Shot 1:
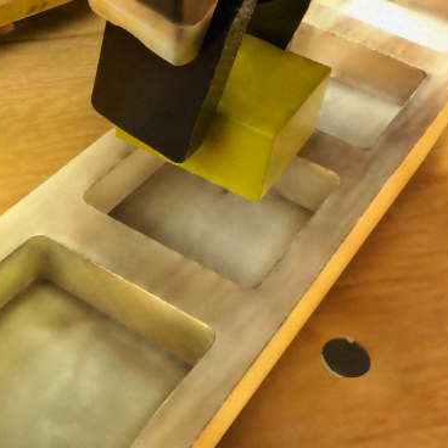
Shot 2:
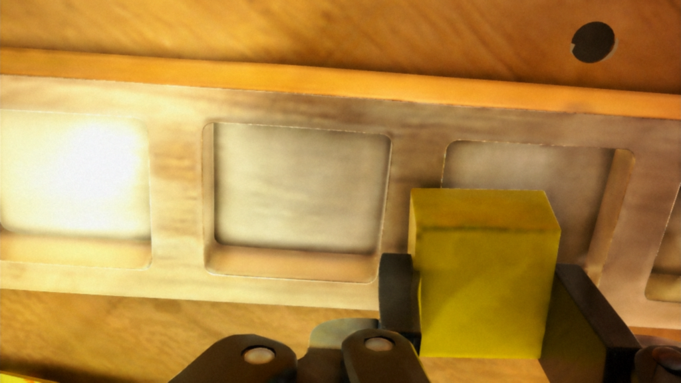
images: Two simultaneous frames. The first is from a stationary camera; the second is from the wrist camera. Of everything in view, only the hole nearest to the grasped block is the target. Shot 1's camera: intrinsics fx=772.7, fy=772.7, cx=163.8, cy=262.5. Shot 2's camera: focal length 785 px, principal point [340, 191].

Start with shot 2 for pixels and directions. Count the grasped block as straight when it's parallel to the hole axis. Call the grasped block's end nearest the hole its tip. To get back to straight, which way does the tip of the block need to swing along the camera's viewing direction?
Toward the camera
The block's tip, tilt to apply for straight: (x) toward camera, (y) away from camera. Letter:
x
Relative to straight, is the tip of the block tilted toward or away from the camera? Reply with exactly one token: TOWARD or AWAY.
AWAY
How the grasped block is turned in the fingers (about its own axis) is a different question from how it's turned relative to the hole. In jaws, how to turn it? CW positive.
+3°
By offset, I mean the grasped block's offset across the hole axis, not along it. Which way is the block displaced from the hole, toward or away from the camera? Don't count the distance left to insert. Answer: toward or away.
away
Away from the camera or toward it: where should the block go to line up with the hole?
Toward it
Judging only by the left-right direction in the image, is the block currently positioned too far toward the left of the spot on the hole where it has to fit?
Yes
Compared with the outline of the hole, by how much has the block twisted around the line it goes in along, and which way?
Anticlockwise, 3°.
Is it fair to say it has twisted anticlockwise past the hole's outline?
Yes
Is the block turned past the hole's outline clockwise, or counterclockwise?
counterclockwise
